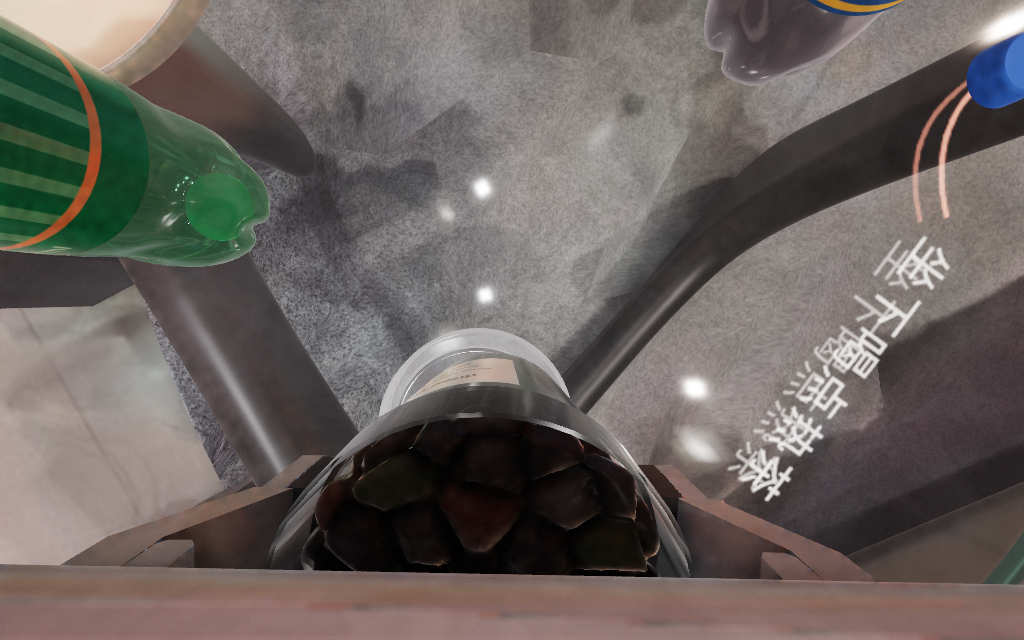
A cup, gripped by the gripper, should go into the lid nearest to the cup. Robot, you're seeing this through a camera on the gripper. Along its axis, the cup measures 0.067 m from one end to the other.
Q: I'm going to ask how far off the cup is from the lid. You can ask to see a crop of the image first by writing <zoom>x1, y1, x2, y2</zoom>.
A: <zoom>350, 290, 700, 640</zoom>
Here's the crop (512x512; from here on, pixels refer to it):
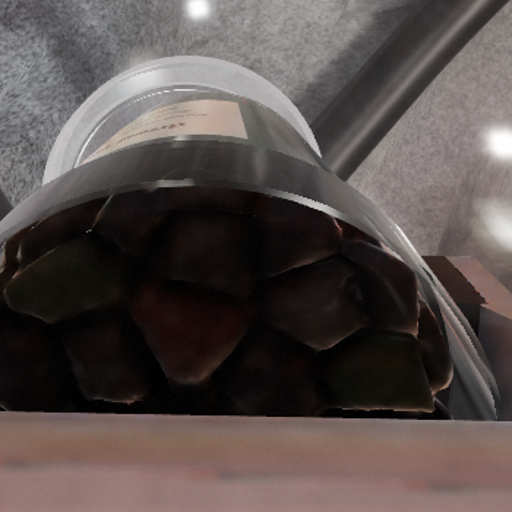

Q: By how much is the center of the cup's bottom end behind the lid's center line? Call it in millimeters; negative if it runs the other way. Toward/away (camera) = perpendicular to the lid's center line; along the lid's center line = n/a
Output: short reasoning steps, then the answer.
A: Leading end at (211, 197), lid at (185, 207)
Gap along the axis ≈ 2.9 mm
Pushed straight in, it lands at (211, 193)
Its miss has a component of 18.8 px toward the viewer
Scale that way ≈ 4.12 px/mm
Offset = 18.8 / 4.12 = 4.6 mm
So: -4.6

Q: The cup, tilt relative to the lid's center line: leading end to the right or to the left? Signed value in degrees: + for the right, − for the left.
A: -2

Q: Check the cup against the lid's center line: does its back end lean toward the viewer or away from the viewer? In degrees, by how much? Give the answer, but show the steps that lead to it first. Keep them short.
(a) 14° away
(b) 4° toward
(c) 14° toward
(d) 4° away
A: If it were straight, the cup would be seen about 21° from end-on
It's seen about 25° from end-on
Its back end leans 25 - 21 = 4° away from the viewer, so its leading end points toward the viewer
So: d
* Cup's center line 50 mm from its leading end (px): (200, 359)
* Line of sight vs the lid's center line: 22°
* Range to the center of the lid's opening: 12.9 cm
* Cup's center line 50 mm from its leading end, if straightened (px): (194, 332)
